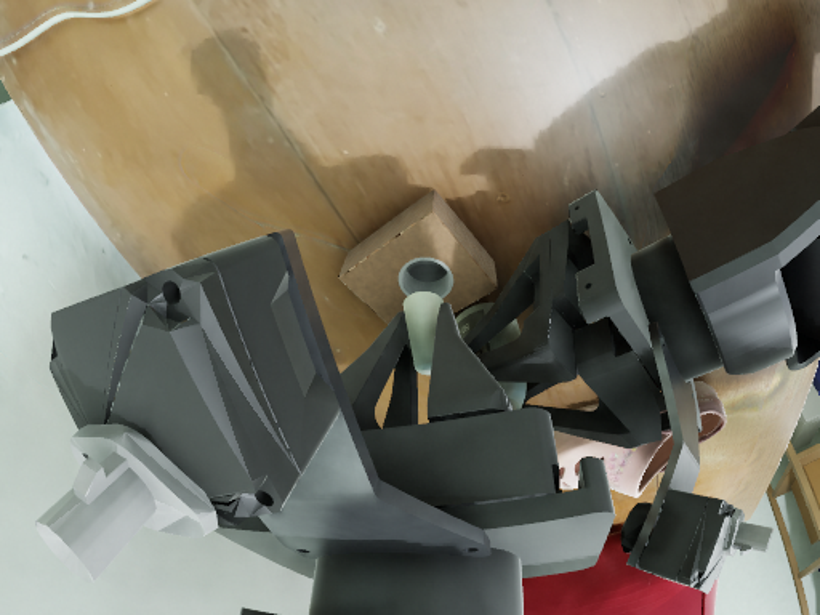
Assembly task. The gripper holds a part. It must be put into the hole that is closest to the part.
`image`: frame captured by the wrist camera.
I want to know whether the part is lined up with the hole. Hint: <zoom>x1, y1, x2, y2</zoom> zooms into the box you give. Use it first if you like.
<zoom>320, 200, 520, 400</zoom>
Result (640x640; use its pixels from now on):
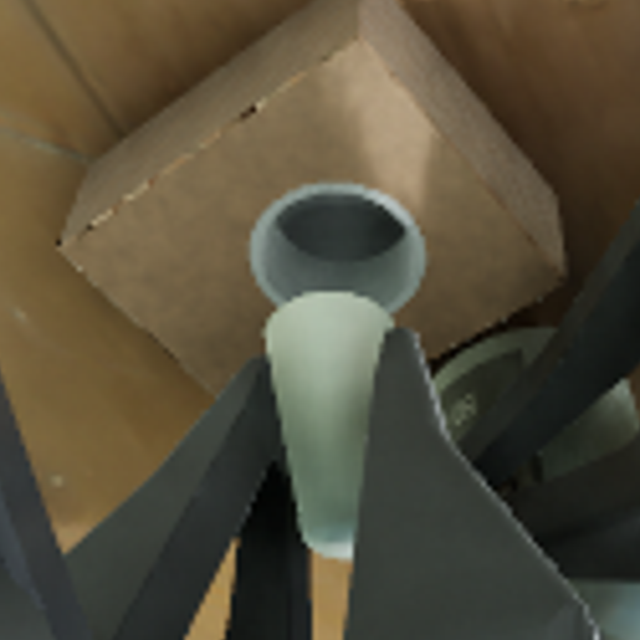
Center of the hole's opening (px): (337, 257)
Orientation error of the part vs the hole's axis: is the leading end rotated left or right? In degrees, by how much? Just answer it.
Left, 5°
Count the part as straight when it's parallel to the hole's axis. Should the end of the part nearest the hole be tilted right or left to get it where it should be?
right
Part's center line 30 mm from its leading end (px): (333, 528)
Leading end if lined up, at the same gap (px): (327, 357)
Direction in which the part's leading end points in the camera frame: [0.01, -0.78, 0.63]
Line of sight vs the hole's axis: 35°
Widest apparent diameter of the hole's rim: 155 px
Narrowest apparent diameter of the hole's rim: 126 px
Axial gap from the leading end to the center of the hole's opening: 23.6 mm
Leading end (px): (330, 332)
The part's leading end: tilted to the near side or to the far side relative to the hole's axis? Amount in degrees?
Near side, 12°
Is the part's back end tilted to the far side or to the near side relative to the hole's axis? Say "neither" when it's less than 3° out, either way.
Far side
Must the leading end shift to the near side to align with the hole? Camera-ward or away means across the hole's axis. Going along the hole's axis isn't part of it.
No
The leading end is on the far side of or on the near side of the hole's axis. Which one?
Near side
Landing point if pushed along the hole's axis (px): (339, 233)
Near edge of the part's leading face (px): (335, 290)
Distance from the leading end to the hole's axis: 4.3 mm
